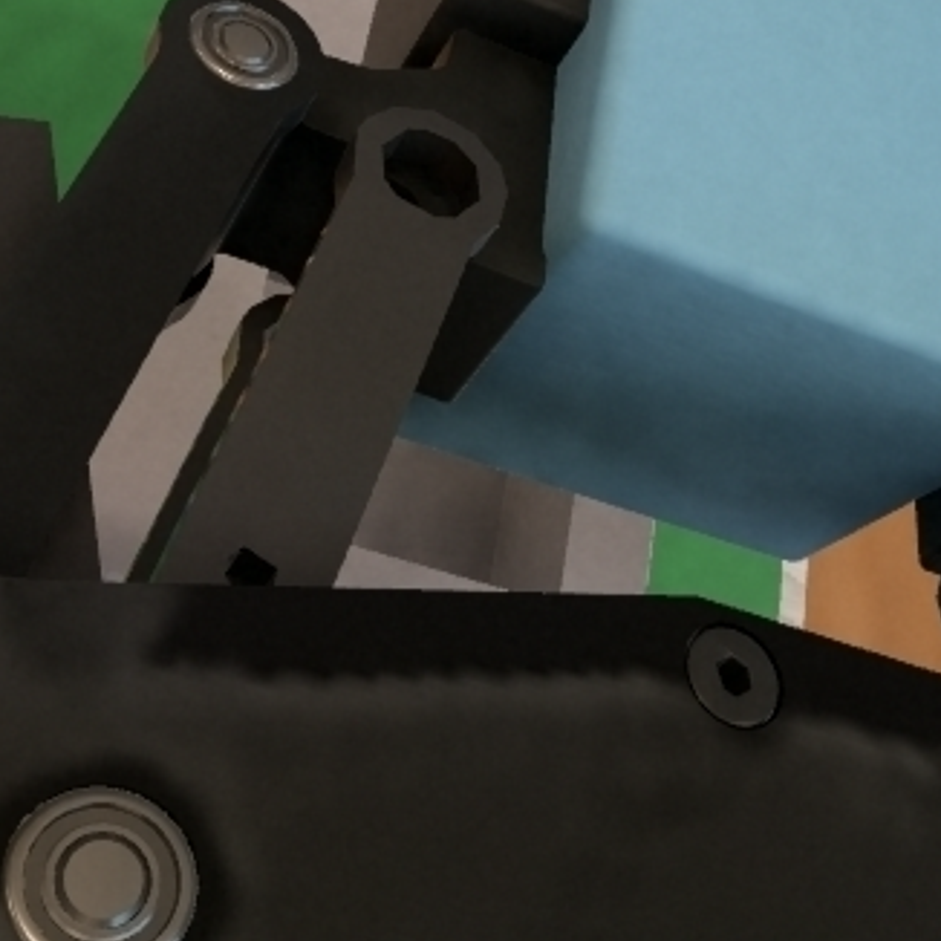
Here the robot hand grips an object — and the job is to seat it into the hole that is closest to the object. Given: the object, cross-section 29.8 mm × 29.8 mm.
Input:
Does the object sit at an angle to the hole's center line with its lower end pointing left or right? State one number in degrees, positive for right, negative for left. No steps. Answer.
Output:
0
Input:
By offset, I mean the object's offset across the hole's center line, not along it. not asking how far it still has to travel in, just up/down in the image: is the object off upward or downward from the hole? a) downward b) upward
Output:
a
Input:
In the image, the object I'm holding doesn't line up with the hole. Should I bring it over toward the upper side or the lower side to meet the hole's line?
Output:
upper
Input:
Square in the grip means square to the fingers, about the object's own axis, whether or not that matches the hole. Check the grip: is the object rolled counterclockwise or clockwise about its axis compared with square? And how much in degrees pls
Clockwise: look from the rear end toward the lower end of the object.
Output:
Counterclockwise, 1°
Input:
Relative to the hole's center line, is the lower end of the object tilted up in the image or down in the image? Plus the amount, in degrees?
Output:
Up, 1°
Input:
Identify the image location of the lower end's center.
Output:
(621, 294)
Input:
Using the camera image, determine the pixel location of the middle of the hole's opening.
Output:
(422, 390)
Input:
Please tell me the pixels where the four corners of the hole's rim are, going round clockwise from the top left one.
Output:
(290, 182), (603, 293), (558, 605), (209, 503)
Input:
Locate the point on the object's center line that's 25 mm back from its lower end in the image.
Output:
(825, 117)
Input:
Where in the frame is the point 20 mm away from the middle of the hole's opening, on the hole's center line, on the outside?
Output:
(515, 296)
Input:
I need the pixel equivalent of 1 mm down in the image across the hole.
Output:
10.6
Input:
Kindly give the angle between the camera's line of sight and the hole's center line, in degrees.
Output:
31°
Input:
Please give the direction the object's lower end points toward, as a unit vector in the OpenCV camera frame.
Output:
[-0.46, 0.40, 0.79]
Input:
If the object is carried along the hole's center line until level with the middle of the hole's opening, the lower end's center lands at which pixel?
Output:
(388, 504)
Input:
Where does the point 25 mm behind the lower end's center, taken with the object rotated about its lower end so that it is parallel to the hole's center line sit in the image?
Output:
(824, 110)
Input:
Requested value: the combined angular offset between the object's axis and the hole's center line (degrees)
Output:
1°
